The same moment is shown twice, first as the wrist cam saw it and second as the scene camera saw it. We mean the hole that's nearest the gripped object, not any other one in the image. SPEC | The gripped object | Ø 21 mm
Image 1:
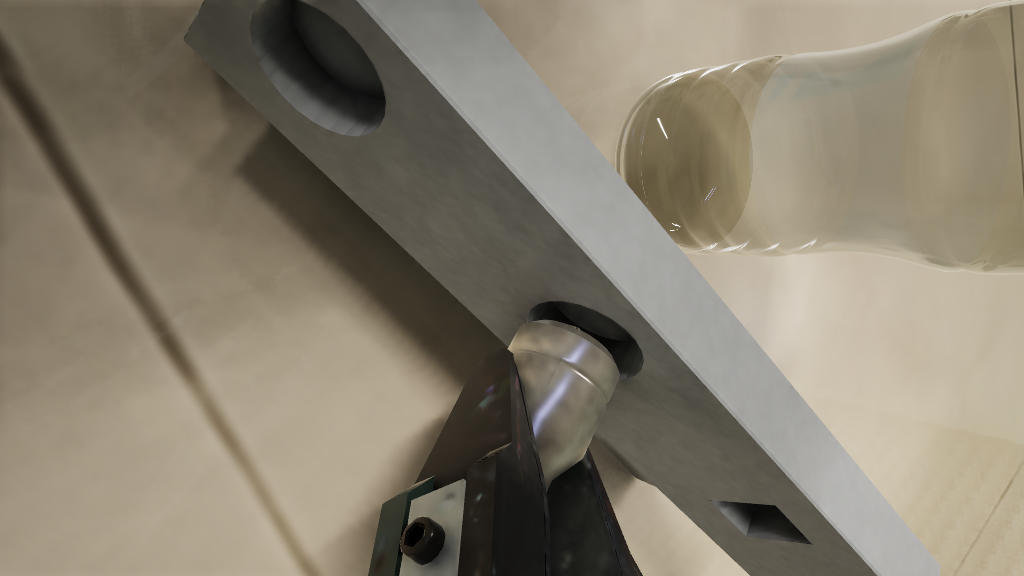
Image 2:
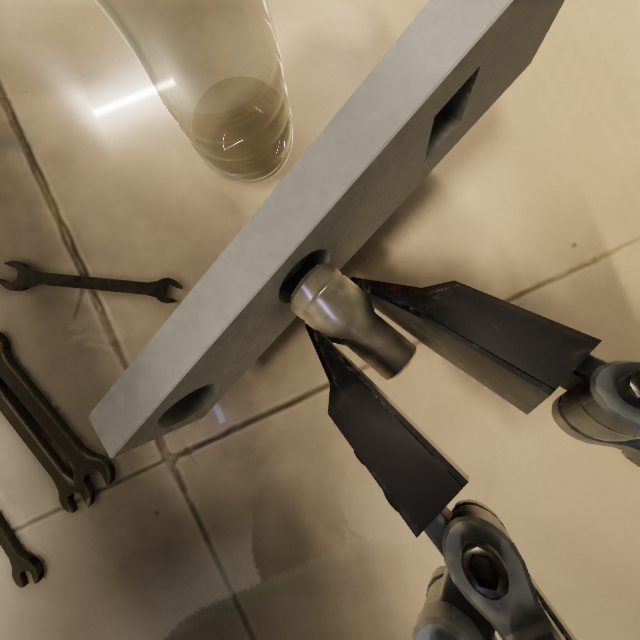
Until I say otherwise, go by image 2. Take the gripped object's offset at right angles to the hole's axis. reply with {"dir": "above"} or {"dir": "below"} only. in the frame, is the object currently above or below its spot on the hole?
{"dir": "below"}
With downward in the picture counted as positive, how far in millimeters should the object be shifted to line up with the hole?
-1 mm
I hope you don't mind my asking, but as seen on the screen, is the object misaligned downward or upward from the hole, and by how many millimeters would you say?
Downward, 1 mm
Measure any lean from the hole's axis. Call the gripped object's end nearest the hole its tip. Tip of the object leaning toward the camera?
Yes
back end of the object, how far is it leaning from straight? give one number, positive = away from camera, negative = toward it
+6°
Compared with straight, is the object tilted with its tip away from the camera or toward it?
It's tilted with its tip toward the camera.
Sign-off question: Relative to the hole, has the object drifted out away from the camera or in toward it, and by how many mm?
Out away from the camera, 1 mm
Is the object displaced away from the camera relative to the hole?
Yes
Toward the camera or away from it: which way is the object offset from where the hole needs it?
Away
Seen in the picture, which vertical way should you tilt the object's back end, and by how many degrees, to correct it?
Down, 4°
